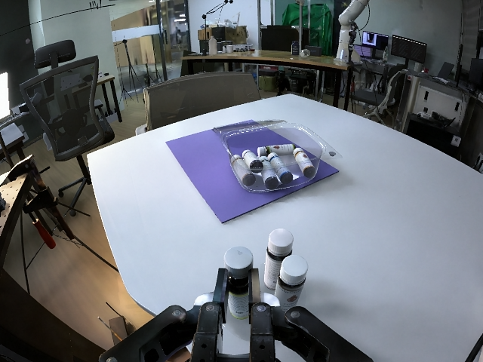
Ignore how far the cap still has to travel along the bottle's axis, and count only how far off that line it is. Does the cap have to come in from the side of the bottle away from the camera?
Yes

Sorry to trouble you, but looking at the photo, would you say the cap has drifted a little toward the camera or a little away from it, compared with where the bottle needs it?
away
